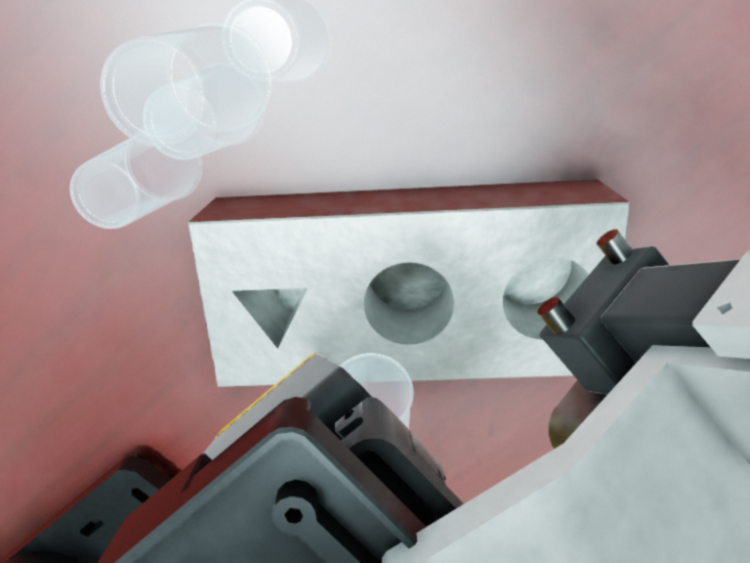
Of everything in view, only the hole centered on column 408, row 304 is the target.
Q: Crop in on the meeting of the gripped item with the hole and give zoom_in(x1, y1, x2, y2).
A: zoom_in(170, 180, 540, 550)
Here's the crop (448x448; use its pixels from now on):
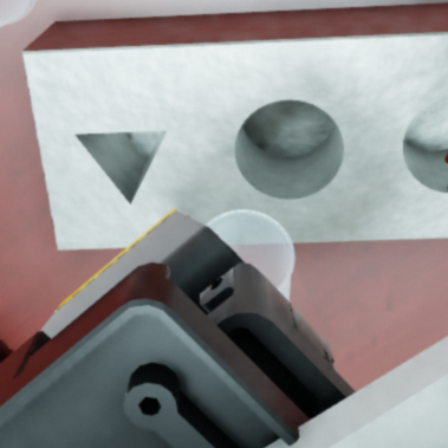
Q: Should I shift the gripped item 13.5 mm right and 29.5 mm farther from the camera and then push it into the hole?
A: No. That move goes the wrong way. Swing the gripped item's back end 8° farther from the camera, pivoting on its leading end. Shift the gripped item 13.5 mm right and 29.5 mm closer to the camera. Then push it straight in.
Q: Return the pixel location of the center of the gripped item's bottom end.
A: (243,257)
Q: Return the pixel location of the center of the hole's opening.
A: (289,150)
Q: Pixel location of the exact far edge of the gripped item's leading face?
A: (242,303)
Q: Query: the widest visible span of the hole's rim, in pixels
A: 109 px
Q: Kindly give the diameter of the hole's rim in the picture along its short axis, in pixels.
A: 99 px
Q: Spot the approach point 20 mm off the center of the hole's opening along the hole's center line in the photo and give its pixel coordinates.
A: (290,179)
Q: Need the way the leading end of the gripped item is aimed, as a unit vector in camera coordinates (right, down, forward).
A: [0.03, -0.24, 0.97]
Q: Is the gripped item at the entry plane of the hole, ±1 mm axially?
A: No
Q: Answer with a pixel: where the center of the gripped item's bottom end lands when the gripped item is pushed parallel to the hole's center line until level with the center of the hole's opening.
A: (245,230)
